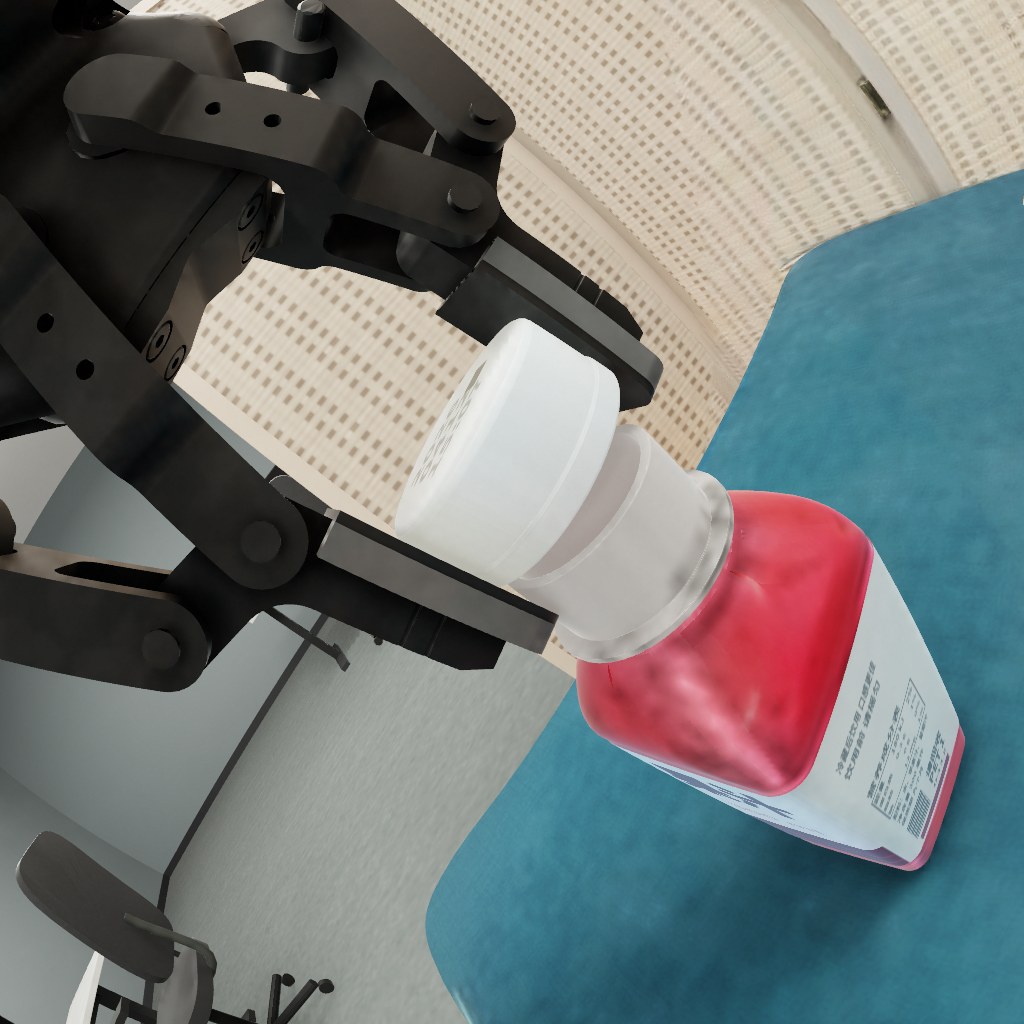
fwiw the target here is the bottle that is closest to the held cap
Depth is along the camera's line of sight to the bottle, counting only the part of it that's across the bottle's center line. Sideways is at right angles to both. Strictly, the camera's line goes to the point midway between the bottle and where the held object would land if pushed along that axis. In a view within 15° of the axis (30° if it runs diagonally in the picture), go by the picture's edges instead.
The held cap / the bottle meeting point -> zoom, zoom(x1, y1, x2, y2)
zoom(410, 340, 750, 680)
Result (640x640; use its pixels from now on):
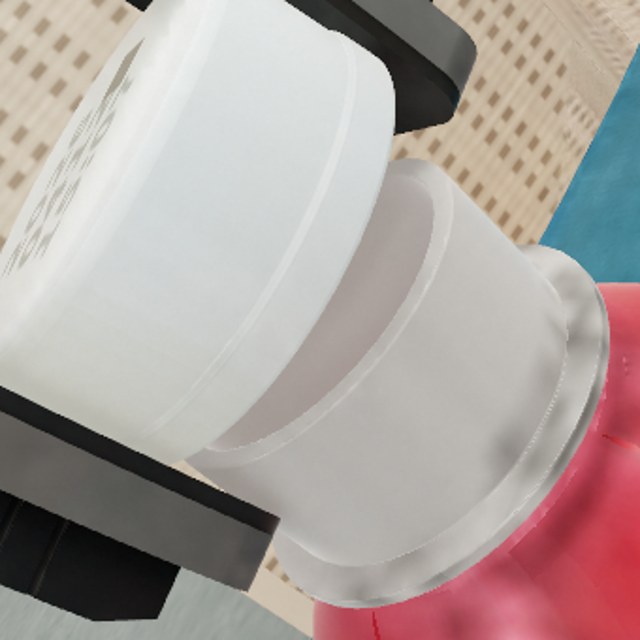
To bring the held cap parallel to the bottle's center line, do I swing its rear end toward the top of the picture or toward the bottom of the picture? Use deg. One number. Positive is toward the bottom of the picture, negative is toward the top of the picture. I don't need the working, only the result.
-10
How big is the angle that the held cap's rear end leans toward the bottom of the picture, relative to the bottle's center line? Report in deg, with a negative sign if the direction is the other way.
10
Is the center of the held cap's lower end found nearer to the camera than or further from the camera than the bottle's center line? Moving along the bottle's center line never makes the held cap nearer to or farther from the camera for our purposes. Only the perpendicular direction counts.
Further
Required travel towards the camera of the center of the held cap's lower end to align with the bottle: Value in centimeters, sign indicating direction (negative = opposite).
0.18
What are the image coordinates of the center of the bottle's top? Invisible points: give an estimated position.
(300, 304)
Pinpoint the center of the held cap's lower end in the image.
(247, 253)
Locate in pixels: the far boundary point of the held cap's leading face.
(199, 212)
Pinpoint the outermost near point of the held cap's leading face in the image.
(322, 317)
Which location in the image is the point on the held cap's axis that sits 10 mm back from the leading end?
(149, 196)
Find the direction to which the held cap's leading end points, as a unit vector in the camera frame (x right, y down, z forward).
[0.84, 0.45, 0.31]
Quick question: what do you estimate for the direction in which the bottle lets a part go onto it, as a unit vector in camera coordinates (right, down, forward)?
[0.73, 0.59, 0.33]
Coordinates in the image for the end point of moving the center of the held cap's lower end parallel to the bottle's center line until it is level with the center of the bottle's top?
(297, 296)
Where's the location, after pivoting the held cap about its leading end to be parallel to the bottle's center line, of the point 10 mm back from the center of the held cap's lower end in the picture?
(161, 179)
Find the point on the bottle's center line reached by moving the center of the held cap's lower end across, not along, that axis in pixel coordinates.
(250, 260)
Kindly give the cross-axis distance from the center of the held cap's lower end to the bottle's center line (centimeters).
0.19 cm
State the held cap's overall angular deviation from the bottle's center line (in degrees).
10 degrees
